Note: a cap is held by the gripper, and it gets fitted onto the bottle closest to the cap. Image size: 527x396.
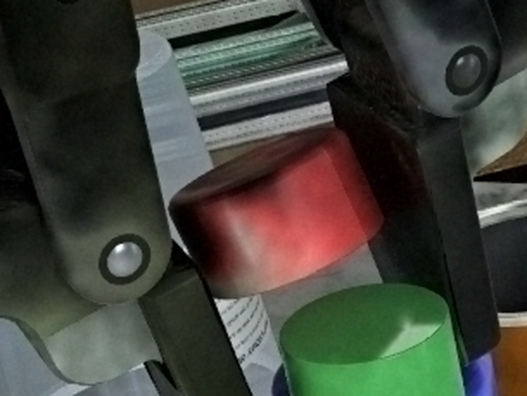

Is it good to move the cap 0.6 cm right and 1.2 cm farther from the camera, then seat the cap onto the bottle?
No. That move goes the wrong way. Tilt the cap's back end 11° right and 10° closer to the camera, pivoting on its bottom. Move the cap 0.6 cm right and 1.2 cm closer to the camera. Then guide it straight on.
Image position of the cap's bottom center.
(297,255)
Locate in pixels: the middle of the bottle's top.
(363,320)
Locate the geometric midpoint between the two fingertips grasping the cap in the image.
(340,386)
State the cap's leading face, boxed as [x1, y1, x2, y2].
[209, 213, 384, 300]
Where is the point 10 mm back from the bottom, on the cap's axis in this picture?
(264,184)
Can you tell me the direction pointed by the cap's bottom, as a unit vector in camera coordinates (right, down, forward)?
[0.37, 0.85, 0.37]
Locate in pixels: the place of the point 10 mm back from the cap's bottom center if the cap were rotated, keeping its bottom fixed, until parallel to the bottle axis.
(280,183)
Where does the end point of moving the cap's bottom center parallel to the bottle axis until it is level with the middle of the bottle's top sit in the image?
(305,290)
